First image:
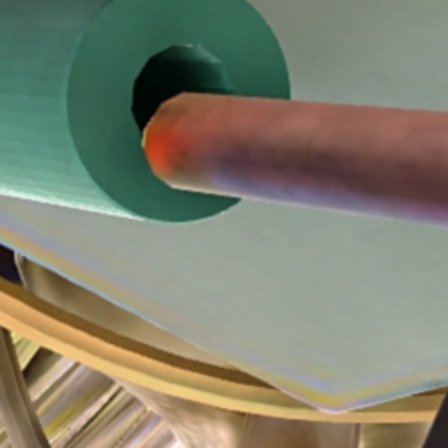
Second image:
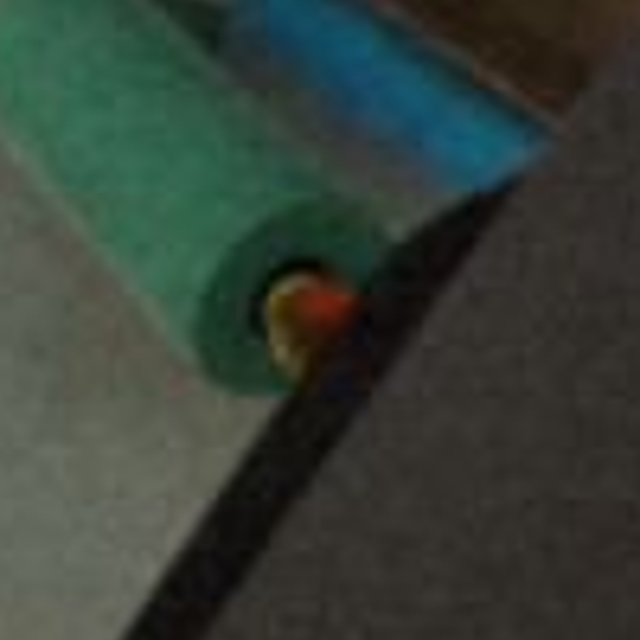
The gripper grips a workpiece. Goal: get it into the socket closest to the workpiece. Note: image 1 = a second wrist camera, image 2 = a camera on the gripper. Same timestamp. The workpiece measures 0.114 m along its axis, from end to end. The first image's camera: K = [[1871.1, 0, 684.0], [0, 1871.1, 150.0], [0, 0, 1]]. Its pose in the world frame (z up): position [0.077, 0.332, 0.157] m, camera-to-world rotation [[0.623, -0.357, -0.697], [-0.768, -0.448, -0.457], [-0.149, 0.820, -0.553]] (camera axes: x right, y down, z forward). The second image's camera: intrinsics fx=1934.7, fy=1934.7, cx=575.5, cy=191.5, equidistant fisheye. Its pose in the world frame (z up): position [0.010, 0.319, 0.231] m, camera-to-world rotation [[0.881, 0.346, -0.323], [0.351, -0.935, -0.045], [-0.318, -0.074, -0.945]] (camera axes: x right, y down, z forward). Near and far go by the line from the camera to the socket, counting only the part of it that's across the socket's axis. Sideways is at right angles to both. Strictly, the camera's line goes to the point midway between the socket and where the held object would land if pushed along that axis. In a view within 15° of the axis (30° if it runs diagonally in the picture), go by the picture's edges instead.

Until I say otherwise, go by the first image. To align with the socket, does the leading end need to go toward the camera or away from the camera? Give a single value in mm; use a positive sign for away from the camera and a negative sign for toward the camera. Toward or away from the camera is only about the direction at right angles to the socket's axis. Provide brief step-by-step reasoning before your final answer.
The first image: leading end at (170, 139), socket at (183, 99)
The second image: leading end at (290, 300), socket at (294, 298)
Let g be the gap along the axis, d the offset away from the first image's camera, and s the offset downward in the first image
s ≈ 3.6 mm
In the first image it looks -0.9 mm out along the axis: 0.48 g + 0.88 d - 0.02 s = -0.9
In the second image it looks -0.1 mm out along the axis: 0.75 g + 0.48 d - 0.46 s = -0.1
Solving: g = 4.1 mm, d = -3.2 mm
Final answer: 3.2
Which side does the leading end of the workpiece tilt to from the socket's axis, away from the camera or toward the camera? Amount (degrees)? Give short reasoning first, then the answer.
If it were straight, the workpiece would be seen about 28° from end-on
It's seen about 29° from end-on
Its back end leans 29 - 28 = 1° away from the camera, so its leading end points toward the camera
Final answer: toward, 1°
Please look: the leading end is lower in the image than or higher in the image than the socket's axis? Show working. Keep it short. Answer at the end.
Leading end at (170, 139), socket at (183, 99)
Gap along the axis ≈ 4.1 mm
Pushed straight in, it lands at (147, 136)
Its miss has a component of 39.9 px down in the image
Scale that way ≈ 11.09 px/mm
Offset = 39.9 / 11.09 = 3.6 mm
Final answer: lower
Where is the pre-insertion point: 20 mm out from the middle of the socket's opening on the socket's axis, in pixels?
(302, 109)
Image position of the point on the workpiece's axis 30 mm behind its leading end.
(367, 161)
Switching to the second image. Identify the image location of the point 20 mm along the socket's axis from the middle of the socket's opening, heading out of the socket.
(412, 419)
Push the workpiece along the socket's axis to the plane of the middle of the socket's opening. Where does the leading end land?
(268, 277)
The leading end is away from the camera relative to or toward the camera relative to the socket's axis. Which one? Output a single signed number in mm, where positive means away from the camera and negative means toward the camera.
-4.8
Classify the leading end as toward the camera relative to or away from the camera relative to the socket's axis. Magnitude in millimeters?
toward, 4.8 mm
